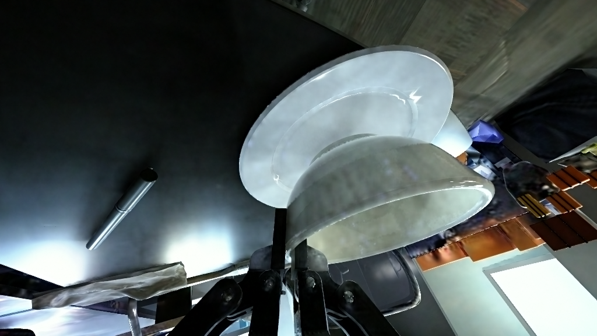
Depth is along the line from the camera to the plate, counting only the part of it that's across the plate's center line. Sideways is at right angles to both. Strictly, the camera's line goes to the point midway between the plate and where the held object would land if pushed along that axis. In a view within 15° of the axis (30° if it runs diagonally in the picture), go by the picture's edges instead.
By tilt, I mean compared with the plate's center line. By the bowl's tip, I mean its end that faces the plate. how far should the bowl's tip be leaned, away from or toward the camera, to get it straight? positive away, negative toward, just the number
-3°
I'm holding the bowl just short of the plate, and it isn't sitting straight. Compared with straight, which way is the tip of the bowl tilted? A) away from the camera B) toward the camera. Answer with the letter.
A
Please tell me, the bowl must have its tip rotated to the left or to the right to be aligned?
To the left.
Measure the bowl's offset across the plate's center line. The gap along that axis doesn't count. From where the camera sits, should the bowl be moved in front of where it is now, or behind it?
behind
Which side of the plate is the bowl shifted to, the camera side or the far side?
The camera side, 10 mm.
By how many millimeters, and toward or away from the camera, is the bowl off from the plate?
10 mm toward the camera.
